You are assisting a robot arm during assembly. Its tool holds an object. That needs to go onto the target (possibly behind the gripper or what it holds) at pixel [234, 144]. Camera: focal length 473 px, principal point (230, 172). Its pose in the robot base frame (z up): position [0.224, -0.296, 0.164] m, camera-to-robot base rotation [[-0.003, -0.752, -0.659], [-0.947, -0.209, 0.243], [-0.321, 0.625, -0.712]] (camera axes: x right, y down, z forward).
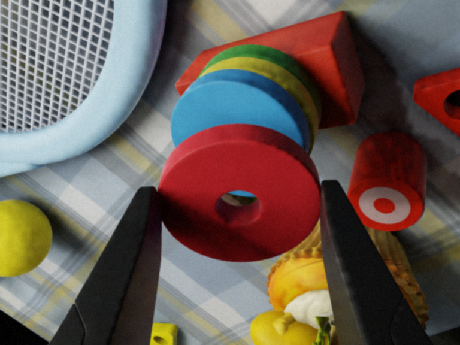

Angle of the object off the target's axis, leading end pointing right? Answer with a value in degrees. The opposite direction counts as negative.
-15
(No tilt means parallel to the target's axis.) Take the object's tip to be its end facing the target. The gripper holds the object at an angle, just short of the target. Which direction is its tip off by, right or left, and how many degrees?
Left, 15 degrees
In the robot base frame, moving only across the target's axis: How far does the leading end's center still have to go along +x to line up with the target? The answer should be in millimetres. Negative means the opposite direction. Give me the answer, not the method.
0
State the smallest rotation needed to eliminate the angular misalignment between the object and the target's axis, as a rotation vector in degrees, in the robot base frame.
[-17, -2, 0]
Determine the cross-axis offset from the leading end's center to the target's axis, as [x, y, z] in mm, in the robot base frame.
[0.1, 7.5, 0.0]
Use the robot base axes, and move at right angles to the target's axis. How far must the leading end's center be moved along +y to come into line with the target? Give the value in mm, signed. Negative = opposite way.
+8
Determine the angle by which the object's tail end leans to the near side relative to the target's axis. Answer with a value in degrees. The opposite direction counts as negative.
+8
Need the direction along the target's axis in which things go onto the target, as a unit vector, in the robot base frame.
[0.00, 0.00, -1.00]
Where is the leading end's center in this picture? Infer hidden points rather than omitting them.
(239, 189)
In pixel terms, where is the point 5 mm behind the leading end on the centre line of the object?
(239, 201)
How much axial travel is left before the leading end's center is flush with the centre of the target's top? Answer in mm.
19 mm
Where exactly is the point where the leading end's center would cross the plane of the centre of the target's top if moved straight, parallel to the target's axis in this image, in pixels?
(258, 149)
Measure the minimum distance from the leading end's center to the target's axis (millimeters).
8 mm
